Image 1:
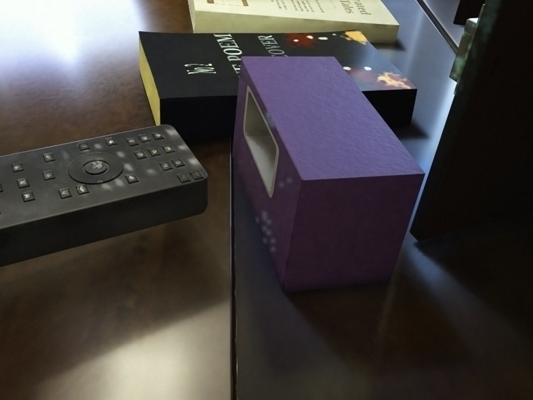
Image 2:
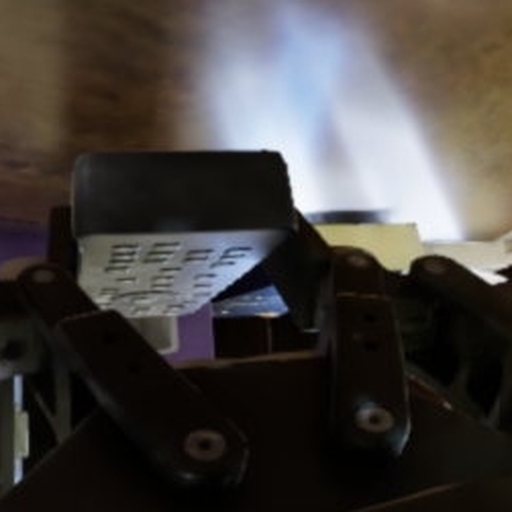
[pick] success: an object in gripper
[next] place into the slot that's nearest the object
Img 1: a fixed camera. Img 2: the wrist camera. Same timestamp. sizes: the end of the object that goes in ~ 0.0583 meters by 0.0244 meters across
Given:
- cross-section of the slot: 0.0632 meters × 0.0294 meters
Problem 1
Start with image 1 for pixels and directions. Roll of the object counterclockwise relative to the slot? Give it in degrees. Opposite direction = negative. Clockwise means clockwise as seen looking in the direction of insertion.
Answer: 0.1

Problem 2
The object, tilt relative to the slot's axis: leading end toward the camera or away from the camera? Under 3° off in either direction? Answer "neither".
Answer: Away

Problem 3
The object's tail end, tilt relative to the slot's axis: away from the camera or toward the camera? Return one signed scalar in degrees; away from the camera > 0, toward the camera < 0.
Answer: -9.4

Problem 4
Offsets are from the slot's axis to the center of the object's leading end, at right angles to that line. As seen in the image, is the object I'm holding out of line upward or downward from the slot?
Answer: downward

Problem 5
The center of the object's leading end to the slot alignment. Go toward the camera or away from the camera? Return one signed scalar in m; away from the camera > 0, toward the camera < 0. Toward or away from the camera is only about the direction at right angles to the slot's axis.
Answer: -0.0007

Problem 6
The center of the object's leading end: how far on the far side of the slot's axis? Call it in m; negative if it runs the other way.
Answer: 0.0007
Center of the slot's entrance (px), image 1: x=259, y=139
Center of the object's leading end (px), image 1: x=190, y=165
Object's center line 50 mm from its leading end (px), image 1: x=98, y=186
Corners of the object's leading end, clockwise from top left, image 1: x=172, y=123, x=210, y=175, x=210, y=210, x=173, y=156
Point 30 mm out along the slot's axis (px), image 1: x=205, y=141
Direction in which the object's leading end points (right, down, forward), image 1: [0.89, -0.24, 0.40]
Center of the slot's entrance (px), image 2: x=115, y=324
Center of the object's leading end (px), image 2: x=128, y=293
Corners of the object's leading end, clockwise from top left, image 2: x=69, y=271, x=183, y=269, x=186, y=314, x=70, y=318
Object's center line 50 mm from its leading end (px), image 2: x=143, y=269
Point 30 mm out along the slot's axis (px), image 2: x=135, y=318
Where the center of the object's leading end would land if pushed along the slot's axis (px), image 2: x=103, y=303
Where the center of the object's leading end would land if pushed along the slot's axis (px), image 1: x=259, y=162
